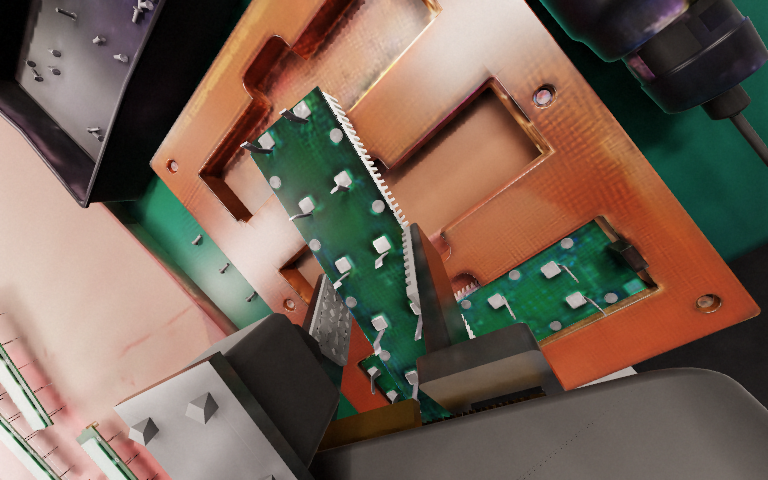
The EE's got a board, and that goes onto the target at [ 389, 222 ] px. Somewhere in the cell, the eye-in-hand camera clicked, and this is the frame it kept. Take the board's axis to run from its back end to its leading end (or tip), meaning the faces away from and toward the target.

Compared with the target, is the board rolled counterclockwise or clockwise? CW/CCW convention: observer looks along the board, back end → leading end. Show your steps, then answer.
Across its leading end, its midline runs from [302, 127] to [461, 388]
Matched to the target, that would run from [285, 144] to [482, 381]
So it's rolled about 9° clockwise
Answer: clockwise

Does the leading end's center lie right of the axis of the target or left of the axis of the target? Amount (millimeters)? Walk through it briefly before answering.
Leading end at [386, 265], target at [389, 222]
Gap along the axis ≈ 21.2 mm
Pushed straight on, it lands at [394, 254]
Its miss has a component of 5.6 px right
Scale that way ≈ 1.65 px/mm
Offset = 5.6 / 1.65 = 3.4 mm
Answer: 3.4 mm right

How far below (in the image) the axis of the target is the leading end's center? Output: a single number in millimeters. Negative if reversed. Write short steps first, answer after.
Leading end at [386, 265], target at [389, 222]
Gap along the axis ≈ 21.2 mm
Pushed straight on, it lands at [394, 254]
Its miss has a component of 31.0 px down in the image
Scale that way ≈ 1.63 px/mm
Offset = 31.0 / 1.63 = 19.0 mm
Answer: 19.0

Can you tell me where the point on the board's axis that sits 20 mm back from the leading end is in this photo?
[376, 280]

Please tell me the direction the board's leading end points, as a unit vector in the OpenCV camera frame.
[0.24, -0.25, 0.94]
